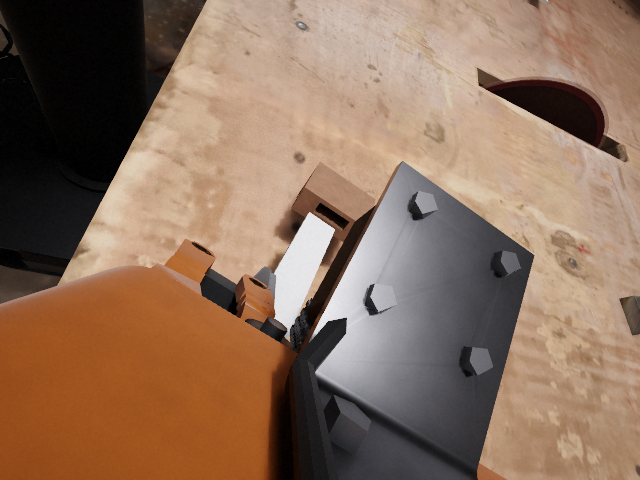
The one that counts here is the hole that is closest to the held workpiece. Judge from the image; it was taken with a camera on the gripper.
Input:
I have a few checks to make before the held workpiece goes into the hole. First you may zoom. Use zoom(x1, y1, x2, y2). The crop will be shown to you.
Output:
zoom(250, 170, 390, 310)
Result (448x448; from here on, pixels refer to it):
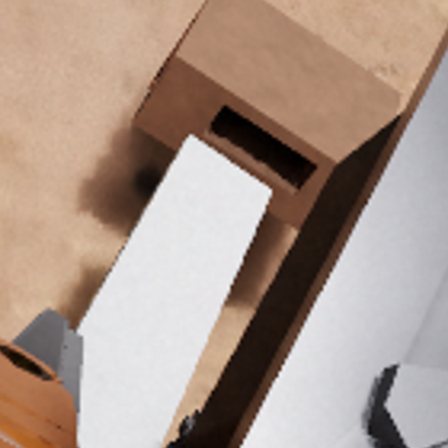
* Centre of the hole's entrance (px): [260, 150]
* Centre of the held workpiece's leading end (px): [224, 171]
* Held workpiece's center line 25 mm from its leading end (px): [188, 242]
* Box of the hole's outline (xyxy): [202, 104, 318, 195]
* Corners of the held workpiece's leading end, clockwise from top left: [189, 134], [272, 190], [258, 207], [176, 152]
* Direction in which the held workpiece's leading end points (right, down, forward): [0.28, -0.59, 0.76]
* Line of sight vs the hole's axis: 33°
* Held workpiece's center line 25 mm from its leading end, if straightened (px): [194, 239]
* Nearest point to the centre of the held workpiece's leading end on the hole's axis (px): [245, 187]
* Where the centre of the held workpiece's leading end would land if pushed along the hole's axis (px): [240, 134]

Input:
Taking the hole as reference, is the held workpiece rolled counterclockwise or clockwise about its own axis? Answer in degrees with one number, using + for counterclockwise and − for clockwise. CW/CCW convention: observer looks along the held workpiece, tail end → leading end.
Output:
-1

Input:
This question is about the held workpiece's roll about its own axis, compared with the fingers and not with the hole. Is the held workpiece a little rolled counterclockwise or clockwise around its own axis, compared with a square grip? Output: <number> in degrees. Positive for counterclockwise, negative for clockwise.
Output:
0

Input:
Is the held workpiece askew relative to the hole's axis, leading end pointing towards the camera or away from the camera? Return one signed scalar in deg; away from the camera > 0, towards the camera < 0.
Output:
-3

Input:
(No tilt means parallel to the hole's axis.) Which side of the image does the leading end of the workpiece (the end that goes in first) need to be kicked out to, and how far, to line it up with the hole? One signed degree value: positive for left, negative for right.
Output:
2°

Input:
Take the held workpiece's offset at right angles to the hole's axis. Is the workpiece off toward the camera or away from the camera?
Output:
toward the camera

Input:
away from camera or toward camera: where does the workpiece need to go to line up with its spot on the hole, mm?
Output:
away from camera, 2 mm
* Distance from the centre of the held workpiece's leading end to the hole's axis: 6 mm
